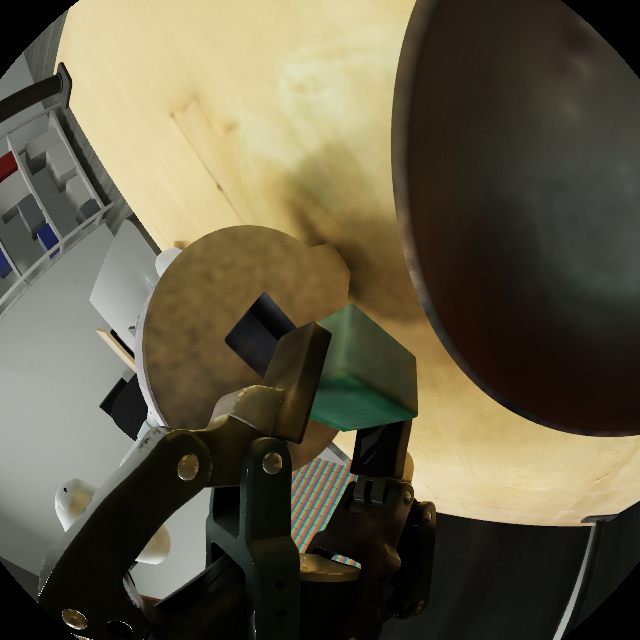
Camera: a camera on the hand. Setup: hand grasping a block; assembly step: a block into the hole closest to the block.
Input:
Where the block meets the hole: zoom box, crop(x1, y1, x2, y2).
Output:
crop(220, 220, 500, 500)
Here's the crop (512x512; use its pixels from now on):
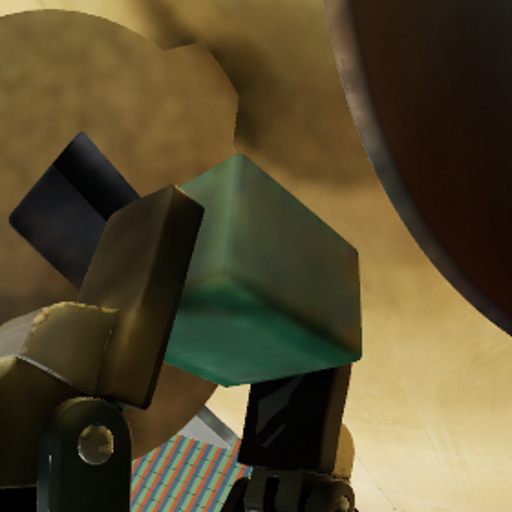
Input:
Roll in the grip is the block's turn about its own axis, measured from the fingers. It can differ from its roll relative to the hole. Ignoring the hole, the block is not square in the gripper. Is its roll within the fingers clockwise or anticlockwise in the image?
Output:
Anticlockwise
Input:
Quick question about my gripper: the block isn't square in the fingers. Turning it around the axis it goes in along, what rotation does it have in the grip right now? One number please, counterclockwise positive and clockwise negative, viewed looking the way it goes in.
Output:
2°
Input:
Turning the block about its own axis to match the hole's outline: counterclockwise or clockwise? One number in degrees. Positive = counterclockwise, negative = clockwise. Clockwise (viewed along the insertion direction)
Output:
-12
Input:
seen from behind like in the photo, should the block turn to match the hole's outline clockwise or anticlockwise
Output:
clockwise
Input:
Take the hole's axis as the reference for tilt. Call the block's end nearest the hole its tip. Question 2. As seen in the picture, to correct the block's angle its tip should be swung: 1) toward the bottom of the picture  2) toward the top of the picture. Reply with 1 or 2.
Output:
2
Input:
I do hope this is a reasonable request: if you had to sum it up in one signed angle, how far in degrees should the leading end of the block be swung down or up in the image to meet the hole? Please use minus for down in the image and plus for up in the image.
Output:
+15°
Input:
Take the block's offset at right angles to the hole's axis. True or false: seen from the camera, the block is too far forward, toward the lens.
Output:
False
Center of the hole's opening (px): [106, 236]
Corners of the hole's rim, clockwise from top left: [81, 128], [185, 247], [133, 339], [5, 220]
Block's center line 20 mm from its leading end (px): [237, 287]
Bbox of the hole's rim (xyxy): [5, 128, 185, 339]
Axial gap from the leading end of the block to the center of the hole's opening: 15 mm
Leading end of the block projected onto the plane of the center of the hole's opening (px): [129, 307]
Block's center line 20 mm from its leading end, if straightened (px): [240, 313]
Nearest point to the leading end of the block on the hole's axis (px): [146, 232]
